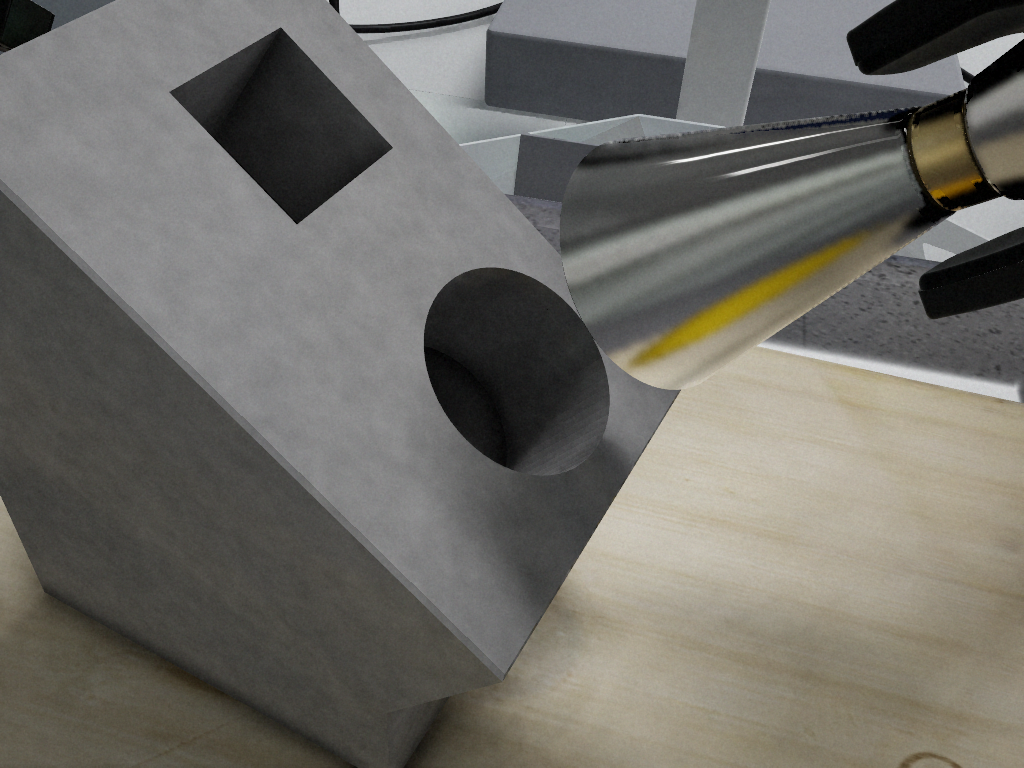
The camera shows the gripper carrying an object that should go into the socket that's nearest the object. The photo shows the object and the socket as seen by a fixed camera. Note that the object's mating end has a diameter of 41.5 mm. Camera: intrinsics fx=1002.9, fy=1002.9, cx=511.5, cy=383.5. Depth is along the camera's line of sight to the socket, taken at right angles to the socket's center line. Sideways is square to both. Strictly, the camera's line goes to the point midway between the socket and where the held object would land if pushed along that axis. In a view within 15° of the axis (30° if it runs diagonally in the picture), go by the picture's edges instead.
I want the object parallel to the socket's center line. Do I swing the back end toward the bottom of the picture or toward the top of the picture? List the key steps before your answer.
Leading end at [656, 263]
50 mm back along its center line: [951, 154]
If it were straight, that would be at [923, 78]
The difference has a component of 78.8 px toward the bottom of the picture
At about 8.09 px/mm, that's 78.8 / 8.09 = 9.7 mm
Its back end leans asin(9.7 / 50) = 11° that way, so its leading end points toward the top of the picture
Answer: Up
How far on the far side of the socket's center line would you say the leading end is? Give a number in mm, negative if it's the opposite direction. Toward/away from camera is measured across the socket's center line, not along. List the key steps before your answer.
Leading end at [656, 263], socket at [521, 368]
Gap along the axis ≈ 39.1 mm
Pushed straight in, it lands at [519, 357]
Its miss has a component of 4.3 px to the far side
Scale that way ≈ 3.85 px/mm
Offset = 4.3 / 3.85 = 1.1 mm
Answer: 1.1
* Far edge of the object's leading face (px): [723, 219]
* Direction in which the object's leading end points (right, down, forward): [-0.62, 0.17, 0.77]
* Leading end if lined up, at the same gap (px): [659, 275]
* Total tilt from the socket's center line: 12°
